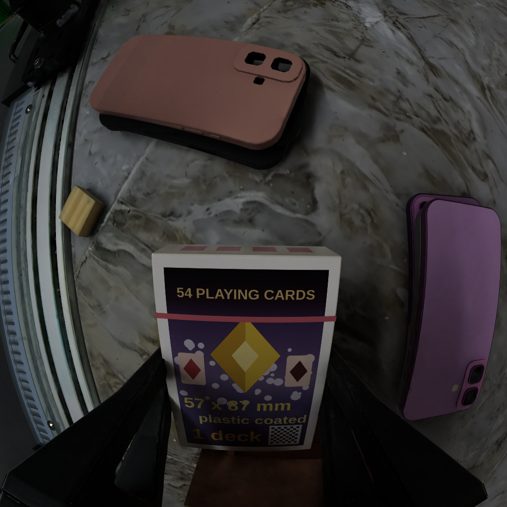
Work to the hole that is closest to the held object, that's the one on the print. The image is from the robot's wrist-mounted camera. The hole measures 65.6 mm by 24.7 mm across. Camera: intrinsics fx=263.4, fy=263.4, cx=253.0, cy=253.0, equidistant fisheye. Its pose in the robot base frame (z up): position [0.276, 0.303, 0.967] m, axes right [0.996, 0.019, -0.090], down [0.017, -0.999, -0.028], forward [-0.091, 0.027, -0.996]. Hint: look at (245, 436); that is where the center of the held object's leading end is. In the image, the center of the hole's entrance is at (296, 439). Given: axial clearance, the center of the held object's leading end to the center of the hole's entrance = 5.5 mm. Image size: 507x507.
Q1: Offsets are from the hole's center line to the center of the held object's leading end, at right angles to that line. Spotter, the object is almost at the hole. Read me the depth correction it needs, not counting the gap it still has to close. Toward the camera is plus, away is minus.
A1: -3 mm

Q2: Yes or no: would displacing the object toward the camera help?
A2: No

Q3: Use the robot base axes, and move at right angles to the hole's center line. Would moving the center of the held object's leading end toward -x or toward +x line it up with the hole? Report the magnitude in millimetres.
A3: 25 mm +x

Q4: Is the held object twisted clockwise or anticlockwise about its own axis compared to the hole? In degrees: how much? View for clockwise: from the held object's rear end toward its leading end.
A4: 6 degrees anticlockwise

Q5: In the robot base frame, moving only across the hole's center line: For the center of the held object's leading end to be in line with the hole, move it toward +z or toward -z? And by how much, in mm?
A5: 3 mm -z

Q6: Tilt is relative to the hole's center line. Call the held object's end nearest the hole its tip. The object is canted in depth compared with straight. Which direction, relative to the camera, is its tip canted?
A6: Toward the camera

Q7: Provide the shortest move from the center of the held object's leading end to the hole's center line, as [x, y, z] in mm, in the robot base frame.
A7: [24.7, 1.0, -3.1]

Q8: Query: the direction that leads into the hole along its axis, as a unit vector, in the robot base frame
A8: [0.00, -0.96, -0.29]

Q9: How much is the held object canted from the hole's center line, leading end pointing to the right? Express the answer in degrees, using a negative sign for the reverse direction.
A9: -1

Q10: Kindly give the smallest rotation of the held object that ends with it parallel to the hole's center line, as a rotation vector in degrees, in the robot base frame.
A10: [5, 0, 1]

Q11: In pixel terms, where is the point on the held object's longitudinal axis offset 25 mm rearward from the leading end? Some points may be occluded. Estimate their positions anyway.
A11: (245, 401)

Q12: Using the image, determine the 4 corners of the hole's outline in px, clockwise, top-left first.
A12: (234, 417), (355, 419), (363, 455), (226, 454)

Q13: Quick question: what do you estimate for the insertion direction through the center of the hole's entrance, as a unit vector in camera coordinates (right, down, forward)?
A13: [0.01, 0.96, 0.27]

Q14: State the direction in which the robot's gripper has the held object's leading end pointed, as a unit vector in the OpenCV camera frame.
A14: [-0.02, 0.98, 0.18]

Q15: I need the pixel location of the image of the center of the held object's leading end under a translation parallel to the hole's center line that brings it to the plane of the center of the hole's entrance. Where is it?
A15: (245, 442)
